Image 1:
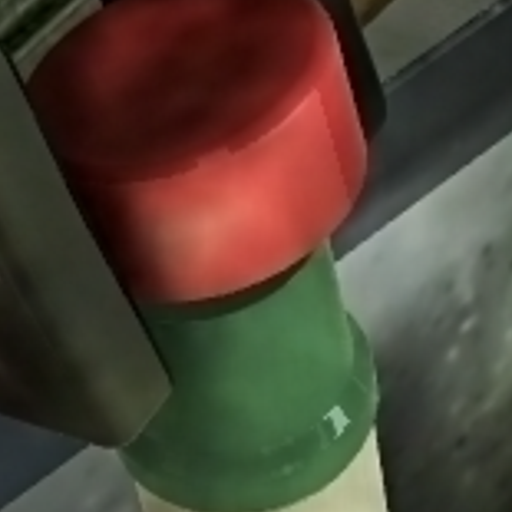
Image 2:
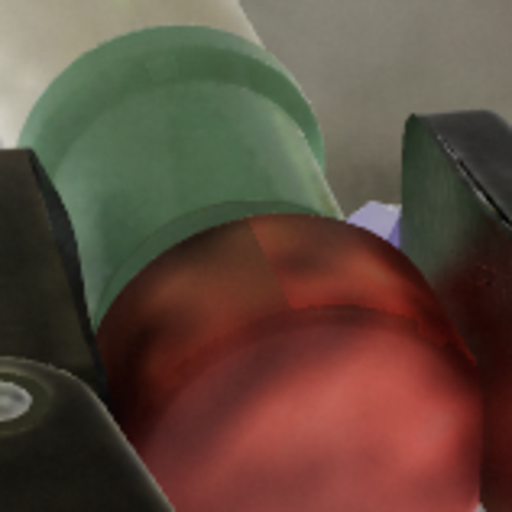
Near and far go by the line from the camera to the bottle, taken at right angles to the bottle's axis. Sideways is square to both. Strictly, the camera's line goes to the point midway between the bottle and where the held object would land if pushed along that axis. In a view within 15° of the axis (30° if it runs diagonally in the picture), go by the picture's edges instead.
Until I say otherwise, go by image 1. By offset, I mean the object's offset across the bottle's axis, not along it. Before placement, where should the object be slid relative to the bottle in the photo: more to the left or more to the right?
It should be slid more to the left.

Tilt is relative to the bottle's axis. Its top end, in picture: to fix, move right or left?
right

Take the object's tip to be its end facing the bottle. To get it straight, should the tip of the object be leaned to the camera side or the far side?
Lean it 3° to the far side.

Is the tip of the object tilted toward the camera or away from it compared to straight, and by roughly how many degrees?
Toward the camera, 3°

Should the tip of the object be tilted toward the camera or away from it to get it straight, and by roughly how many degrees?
Away from the camera, 3°
